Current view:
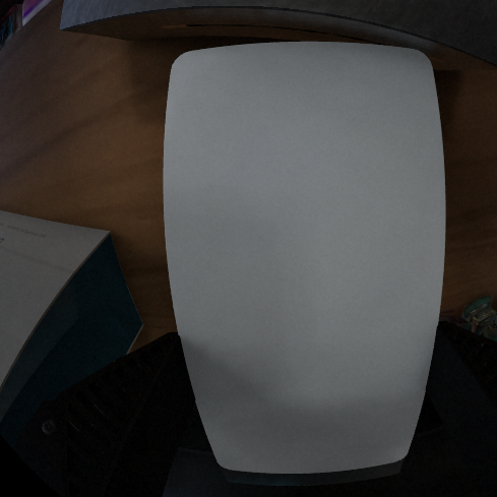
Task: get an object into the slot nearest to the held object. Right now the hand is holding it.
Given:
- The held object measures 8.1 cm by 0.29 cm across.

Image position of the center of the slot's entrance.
(305, 30)
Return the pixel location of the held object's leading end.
(302, 43)
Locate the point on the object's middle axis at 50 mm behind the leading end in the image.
(306, 213)
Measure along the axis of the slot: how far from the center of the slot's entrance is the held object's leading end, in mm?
6 mm
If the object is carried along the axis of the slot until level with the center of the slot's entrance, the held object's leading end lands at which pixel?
(305, 25)
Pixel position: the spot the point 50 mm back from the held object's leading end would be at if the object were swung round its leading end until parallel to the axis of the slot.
(284, 197)
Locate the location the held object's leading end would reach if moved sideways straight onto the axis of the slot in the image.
(303, 46)
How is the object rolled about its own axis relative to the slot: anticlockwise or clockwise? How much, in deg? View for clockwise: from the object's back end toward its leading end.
Anticlockwise, 2°
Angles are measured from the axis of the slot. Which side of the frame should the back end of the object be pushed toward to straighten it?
Left
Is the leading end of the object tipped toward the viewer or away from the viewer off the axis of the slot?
Away
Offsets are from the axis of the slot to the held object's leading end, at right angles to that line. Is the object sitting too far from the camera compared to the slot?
No
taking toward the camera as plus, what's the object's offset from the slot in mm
+7 mm
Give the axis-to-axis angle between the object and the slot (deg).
25°
